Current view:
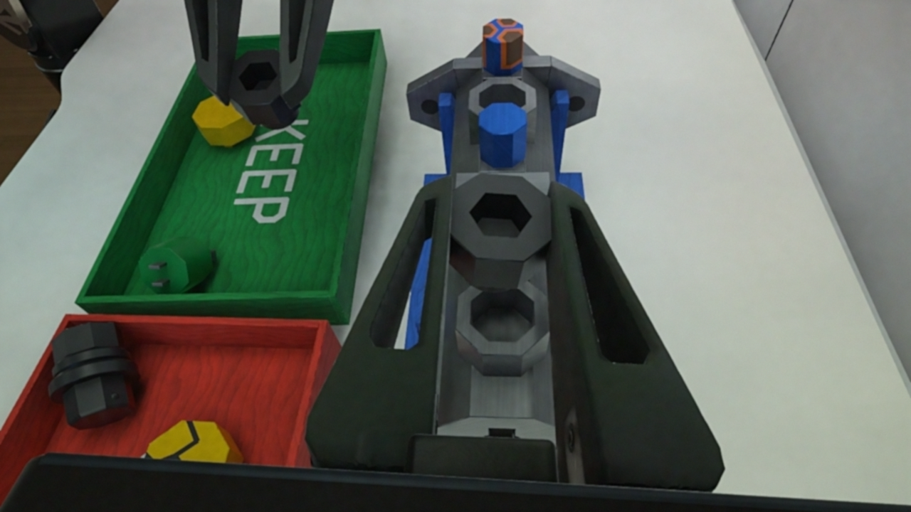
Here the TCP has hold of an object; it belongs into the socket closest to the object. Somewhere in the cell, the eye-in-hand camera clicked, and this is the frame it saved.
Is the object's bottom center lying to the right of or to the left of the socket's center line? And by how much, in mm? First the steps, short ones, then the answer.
Bottom at (491, 265), socket at (502, 312)
Gap along the axis ≈ 17.6 mm
Pushed straight in, it lands at (492, 300)
Its miss has a component of 10.0 px to the left
Scale that way ≈ 3.54 px/mm
Offset = 10.0 / 3.54 = 2.8 mm
=> left, 2.8 mm
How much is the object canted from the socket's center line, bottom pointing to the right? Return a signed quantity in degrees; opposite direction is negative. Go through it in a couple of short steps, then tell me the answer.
Bottom at (491, 265)
20 mm back along its center line: (500, 217)
If it were straight, that would be at (490, 215)
The difference has a component of 9.5 px to the right
At about 4.4 px/mm, that's 9.5 / 4.4 = 2.2 mm
Its upper end leans asin(2.2 / 20) = 6° that way, so its bottom points to the left
=> -6
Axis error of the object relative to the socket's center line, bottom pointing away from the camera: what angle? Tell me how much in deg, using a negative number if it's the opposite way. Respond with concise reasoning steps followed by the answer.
If it were straight, the object would be seen about 35° from end-on
It's seen about 34° from end-on
Its upper end leans 35 - 34 = 1° nearer to the camera, so its bottom points further from the camera
=> 1
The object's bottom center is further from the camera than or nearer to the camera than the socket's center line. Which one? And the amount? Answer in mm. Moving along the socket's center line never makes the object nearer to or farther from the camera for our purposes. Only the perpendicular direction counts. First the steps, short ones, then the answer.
Bottom at (491, 265), socket at (502, 312)
Gap along the axis ≈ 17.6 mm
Pushed straight in, it lands at (492, 300)
Its miss has a component of 12.5 px further from the camera
Scale that way ≈ 3.06 px/mm
Offset = 12.5 / 3.06 = 4.1 mm
=> further, 4.1 mm
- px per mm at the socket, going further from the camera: 3.1
